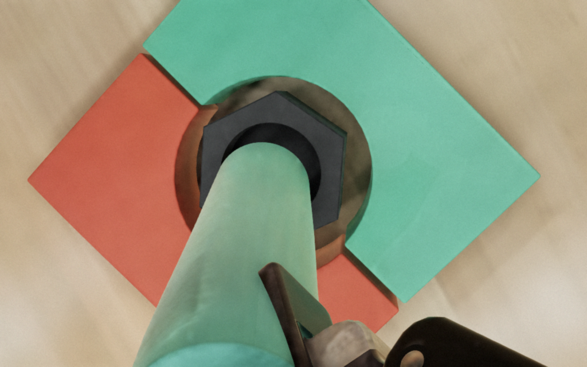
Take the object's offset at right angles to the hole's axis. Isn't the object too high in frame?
No

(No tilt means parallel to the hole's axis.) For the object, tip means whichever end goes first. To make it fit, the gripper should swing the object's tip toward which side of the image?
Right

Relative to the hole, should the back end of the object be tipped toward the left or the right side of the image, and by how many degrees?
Toward the left side, 6 degrees

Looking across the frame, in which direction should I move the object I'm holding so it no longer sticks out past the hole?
To the right.

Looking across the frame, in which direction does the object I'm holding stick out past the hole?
To the left.

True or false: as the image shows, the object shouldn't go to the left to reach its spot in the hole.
True

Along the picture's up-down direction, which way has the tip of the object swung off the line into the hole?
Upward
